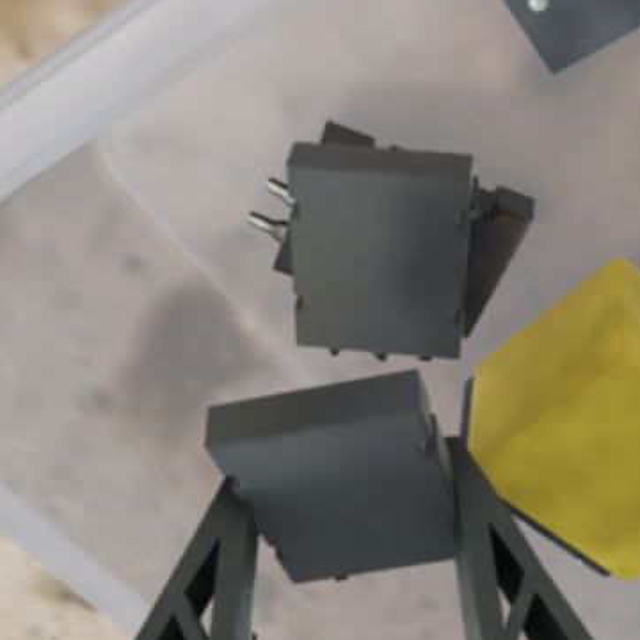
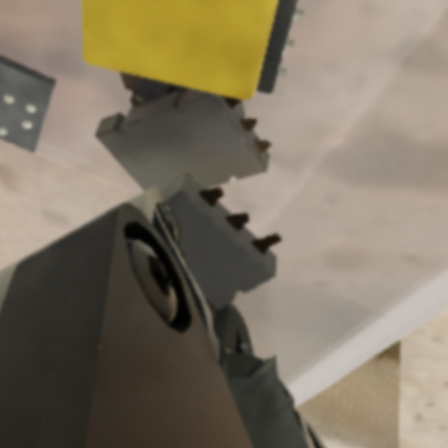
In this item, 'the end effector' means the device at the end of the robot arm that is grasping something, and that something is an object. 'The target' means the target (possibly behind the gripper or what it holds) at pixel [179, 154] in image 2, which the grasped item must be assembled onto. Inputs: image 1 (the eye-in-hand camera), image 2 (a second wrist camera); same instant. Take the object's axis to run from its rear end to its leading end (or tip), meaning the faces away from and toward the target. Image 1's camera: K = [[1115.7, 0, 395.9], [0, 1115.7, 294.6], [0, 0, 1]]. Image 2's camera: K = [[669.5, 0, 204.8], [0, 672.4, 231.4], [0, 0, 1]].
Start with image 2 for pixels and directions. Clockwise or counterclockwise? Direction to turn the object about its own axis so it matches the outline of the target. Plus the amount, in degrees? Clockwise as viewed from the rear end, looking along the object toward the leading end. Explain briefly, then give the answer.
Across its leading end, its midline runs from x=126, y=214 to x=215, y=292
Matched to the target, that would run from x=138, y=208 to x=203, y=297
So it's rolled about 14° counterclockwise
Final answer: Clockwise, 14°

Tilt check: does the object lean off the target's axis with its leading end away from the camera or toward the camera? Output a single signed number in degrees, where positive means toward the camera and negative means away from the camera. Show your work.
Leading end at x=172, y=254
10 mm back along its center line: x=160, y=300
If it were straight, that would be at x=157, y=309
The difference has a component of 7.9 px toward the camera
At about 3.58 px/mm, that's 7.9 / 3.58 = 2.2 mm
Its rear end leans asin(2.2 / 10) = 13° that way, so its leading end points away from the camera
Final answer: -13

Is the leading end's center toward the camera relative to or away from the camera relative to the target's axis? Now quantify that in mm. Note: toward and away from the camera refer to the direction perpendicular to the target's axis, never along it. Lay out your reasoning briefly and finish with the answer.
Image 2: leading end at x=172, y=254, target at x=179, y=154
Image 1: leading end at x=349, y=463, target at x=377, y=268
Let g be the gap along the axis, d the offset away from image 2's camera, and s the offset to the right in image 2
s ≈ 3.6 mm
In image 2 it looks 14.9 mm out along the axis: 0.73 g + 0.69 d - 0.01 s = 14.9
In image 1 it looks 19.1 mm out along the axis: 0.61 g - 0.45 d + 0.65 s = 19.1
Solving: g = 24.4 mm, d = -4.2 mm
Final answer: Toward, 4.2 mm

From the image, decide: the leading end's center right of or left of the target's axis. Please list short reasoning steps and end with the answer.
Leading end at x=172, y=254, target at x=179, y=154
Gap along the axis ≈ 24.5 mm
Pushed straight on, it lands at x=203, y=144
Its miss has a component of 20.0 px right
Scale that way ≈ 5.61 px/mm
Offset = 20.0 / 5.61 = 3.6 mm
Final answer: Right

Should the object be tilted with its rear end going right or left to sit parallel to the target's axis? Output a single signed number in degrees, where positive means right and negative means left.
0
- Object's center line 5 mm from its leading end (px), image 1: x=350, y=508
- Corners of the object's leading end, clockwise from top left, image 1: x=208, y=404, x=418, y=366, x=472, y=514, x=293, y=543
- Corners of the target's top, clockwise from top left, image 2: x=92, y=136, x=211, y=93, x=267, y=173, x=153, y=205
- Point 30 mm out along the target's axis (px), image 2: x=137, y=292
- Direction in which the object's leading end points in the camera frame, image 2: [0.13, -0.62, 0.77]
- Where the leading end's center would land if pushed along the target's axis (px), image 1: x=382, y=307

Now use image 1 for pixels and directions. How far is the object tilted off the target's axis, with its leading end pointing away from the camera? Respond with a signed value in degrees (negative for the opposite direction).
-8

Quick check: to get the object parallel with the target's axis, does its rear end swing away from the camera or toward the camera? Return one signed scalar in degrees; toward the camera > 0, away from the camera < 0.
8

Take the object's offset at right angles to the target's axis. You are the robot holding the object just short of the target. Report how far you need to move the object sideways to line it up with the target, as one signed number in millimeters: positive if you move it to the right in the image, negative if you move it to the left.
-1.4 mm

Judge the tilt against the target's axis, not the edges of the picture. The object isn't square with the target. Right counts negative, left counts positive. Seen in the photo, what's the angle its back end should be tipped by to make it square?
10°
